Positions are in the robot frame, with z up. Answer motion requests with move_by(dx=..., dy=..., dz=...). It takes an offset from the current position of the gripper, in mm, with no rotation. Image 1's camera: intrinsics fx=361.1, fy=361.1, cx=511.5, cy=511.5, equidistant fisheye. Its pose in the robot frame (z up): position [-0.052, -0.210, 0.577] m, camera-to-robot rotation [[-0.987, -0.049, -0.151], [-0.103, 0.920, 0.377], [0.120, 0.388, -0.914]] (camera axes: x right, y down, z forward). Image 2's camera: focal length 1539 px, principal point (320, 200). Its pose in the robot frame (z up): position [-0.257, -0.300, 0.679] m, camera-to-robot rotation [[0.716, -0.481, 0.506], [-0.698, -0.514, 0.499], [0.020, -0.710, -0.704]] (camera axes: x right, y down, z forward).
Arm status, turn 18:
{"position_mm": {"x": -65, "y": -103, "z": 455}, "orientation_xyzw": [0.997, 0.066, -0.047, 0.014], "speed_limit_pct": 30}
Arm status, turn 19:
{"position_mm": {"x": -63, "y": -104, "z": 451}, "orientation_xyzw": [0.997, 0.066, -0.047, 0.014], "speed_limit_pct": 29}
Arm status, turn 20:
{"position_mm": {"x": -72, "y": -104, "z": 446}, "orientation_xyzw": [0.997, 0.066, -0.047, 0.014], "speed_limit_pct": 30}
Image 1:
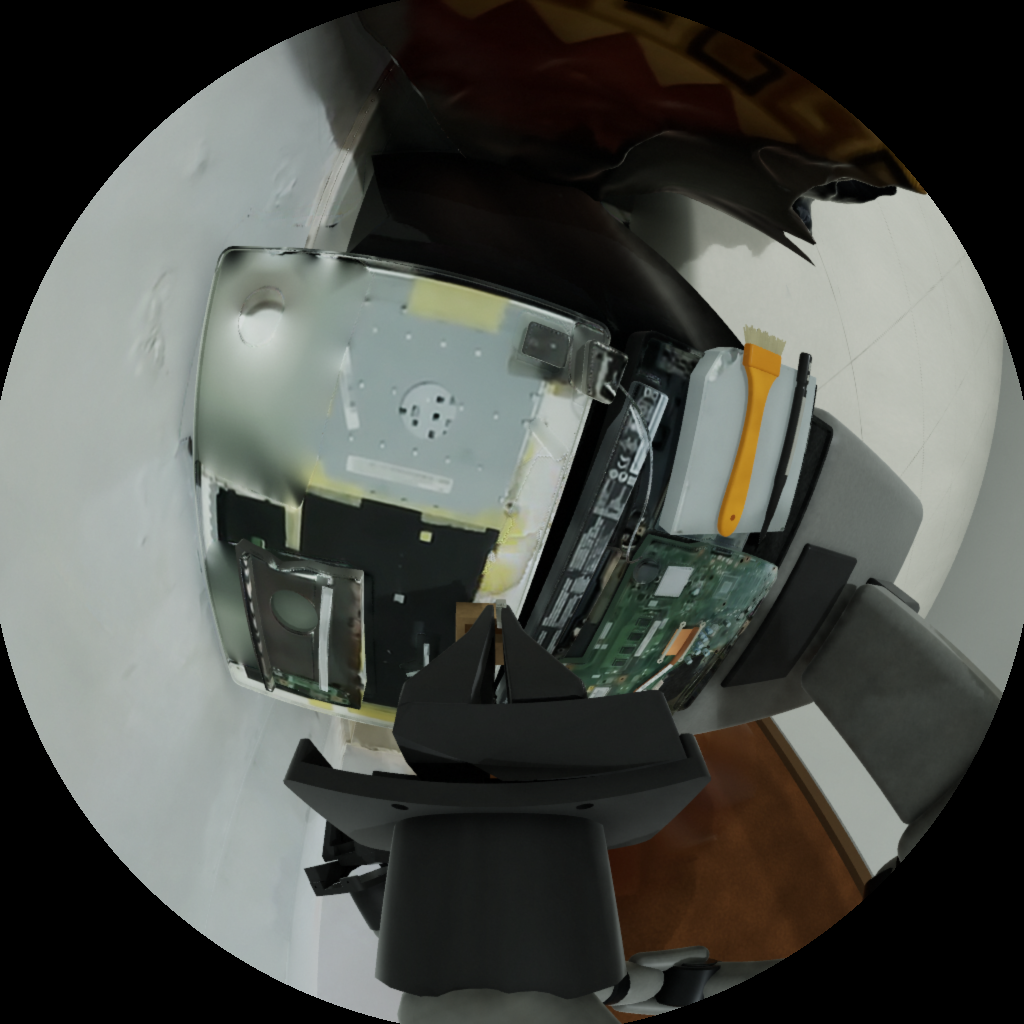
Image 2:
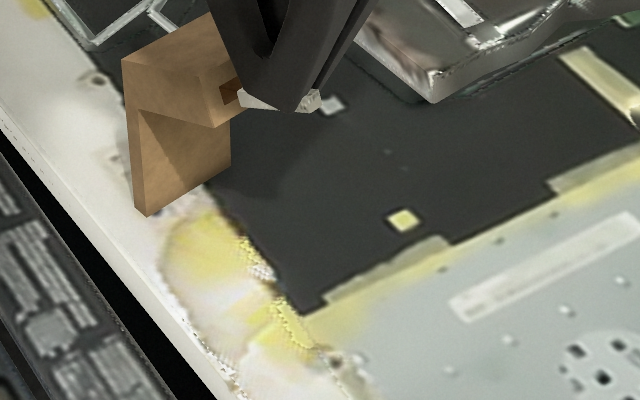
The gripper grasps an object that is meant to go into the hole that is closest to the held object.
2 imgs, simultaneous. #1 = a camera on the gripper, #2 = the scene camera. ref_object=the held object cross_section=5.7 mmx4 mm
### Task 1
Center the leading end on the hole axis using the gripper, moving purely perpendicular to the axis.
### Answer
move_by(dx=0, dy=0, dz=0)

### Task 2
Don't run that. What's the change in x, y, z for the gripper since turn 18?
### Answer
{"x": -7, "y": -1, "z": -9}
